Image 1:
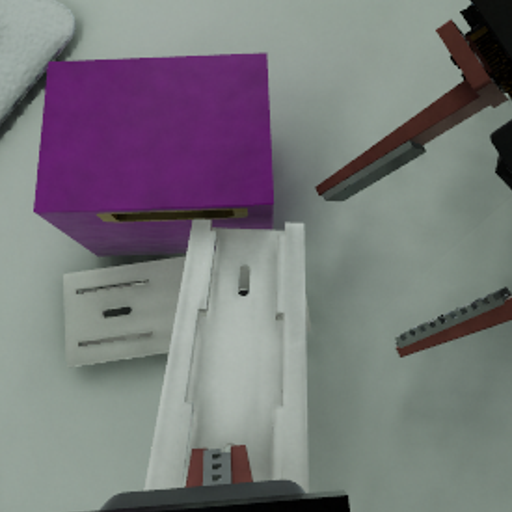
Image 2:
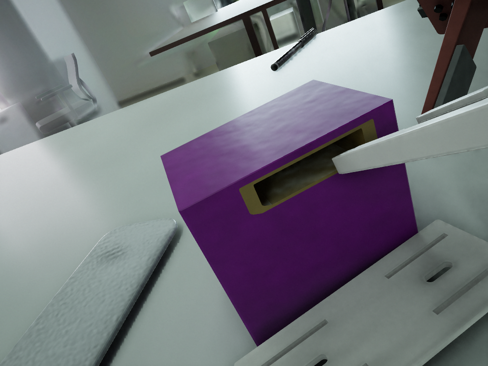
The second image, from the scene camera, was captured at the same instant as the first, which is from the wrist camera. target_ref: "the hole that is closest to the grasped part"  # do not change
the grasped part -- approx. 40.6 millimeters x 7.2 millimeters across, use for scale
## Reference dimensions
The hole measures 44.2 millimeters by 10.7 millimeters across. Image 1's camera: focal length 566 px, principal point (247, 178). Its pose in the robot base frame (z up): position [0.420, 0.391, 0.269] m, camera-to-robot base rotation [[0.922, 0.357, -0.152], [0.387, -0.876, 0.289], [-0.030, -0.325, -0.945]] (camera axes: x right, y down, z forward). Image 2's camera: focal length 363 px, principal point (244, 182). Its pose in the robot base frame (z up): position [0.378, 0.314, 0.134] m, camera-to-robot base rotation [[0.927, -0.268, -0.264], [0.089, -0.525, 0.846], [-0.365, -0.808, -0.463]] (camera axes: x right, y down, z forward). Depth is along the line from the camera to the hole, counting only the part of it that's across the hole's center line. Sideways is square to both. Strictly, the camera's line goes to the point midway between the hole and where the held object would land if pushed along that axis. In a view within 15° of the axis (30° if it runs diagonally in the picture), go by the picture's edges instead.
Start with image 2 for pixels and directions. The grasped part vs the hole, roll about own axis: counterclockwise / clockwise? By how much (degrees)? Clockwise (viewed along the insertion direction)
Clockwise, 1°
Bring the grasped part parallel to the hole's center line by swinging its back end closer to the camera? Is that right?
No
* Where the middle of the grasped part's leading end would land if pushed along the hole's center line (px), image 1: (247, 214)
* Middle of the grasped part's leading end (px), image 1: (248, 226)
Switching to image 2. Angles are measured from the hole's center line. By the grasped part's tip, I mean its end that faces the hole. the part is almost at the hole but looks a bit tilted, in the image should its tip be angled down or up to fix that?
its tip should be angled up.
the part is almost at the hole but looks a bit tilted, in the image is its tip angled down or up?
its tip is angled down.
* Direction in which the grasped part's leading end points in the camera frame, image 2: [-0.03, 0.03, 1.00]
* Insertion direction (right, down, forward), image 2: [-0.30, -0.37, 0.88]
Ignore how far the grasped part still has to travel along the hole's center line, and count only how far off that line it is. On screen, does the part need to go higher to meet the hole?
No
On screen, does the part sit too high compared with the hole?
Yes
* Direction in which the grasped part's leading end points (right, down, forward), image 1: [0.06, -0.68, 0.73]
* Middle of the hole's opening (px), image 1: (173, 215)
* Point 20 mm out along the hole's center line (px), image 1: (173, 269)
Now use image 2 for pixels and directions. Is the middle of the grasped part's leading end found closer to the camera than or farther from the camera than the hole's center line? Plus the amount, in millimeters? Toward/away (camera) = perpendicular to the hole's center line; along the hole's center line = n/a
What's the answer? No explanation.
Farther, 18 mm
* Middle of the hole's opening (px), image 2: (312, 168)
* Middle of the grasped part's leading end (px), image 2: (385, 142)
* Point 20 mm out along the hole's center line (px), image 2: (343, 190)
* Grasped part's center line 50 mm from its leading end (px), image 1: (238, 349)
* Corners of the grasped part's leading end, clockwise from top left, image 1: (192, 218), (304, 222), (303, 234), (194, 230)
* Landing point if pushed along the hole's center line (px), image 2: (377, 138)
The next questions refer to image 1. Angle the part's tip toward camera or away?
toward
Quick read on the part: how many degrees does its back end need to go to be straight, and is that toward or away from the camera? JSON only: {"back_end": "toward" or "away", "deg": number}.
{"back_end": "away", "deg": 28}
